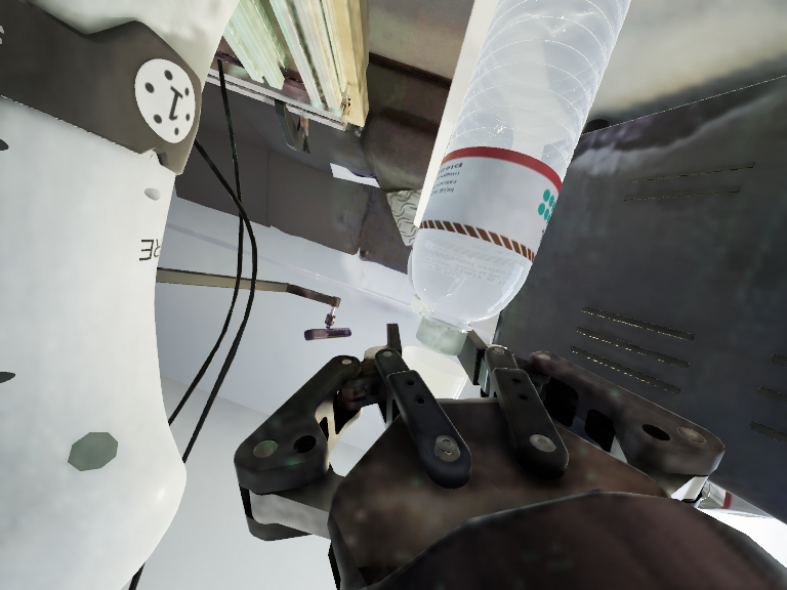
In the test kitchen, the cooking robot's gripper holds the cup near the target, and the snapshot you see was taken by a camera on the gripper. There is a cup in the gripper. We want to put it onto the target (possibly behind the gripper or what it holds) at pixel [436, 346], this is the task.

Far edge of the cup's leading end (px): [437, 353]
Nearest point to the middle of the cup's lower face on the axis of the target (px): [432, 358]
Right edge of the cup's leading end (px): [468, 374]
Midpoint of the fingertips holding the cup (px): [425, 337]
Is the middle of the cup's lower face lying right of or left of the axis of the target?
Right
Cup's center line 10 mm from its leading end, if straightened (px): [430, 376]
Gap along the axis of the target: 7.7 mm
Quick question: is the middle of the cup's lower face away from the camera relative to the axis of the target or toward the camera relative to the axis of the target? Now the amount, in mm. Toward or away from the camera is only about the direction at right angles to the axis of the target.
Unclear from this view: probably between 10.0 mm toward and 3.0 mm away. A closer look or another angle would help.
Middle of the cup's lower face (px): [435, 360]
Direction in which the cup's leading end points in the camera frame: [0.35, -0.93, -0.07]
